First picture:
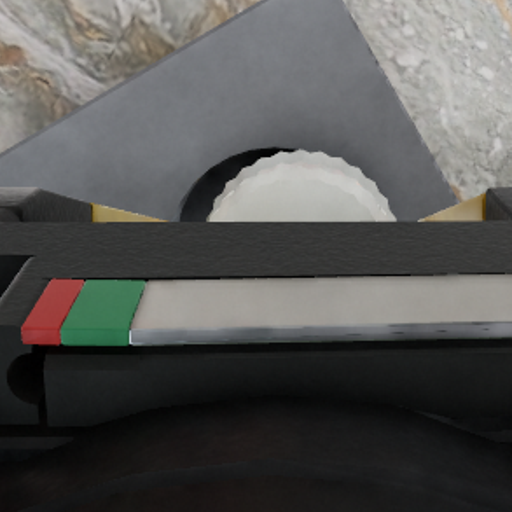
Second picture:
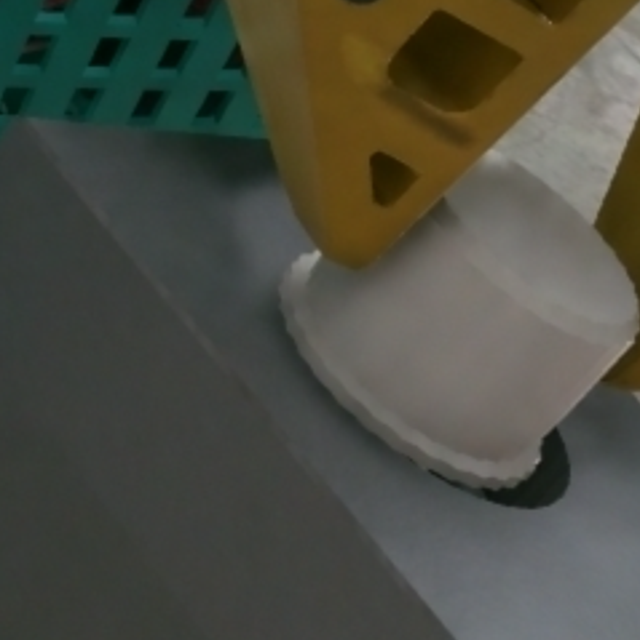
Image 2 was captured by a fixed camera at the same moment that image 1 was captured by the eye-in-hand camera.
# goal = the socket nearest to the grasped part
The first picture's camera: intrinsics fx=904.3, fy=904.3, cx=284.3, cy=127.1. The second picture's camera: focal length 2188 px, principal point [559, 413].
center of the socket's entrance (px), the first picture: [274, 255]
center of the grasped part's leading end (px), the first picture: [301, 247]
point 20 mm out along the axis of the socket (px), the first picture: [270, 280]
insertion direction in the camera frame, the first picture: [0.02, -0.04, 1.00]
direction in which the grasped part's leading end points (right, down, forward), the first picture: [0.03, -0.02, 1.00]
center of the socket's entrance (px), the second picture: [433, 382]
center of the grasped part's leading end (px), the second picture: [409, 372]
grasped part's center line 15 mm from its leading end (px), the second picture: [497, 271]
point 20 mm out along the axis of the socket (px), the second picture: [548, 246]
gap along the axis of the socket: 0.1 cm
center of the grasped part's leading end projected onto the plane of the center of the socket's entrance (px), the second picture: [404, 378]
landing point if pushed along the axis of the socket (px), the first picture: [301, 246]
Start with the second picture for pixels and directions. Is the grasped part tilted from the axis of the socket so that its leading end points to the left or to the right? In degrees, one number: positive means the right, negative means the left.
-1
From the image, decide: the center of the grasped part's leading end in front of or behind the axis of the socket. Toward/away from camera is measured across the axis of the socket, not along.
in front
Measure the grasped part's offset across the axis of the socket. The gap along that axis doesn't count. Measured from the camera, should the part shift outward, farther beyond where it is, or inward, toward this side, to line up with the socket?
Outward
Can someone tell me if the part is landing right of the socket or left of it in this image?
It's landing left of it.
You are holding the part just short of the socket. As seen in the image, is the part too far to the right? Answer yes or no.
No
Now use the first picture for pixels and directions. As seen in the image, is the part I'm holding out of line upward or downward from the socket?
upward
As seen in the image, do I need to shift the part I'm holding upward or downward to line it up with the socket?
downward
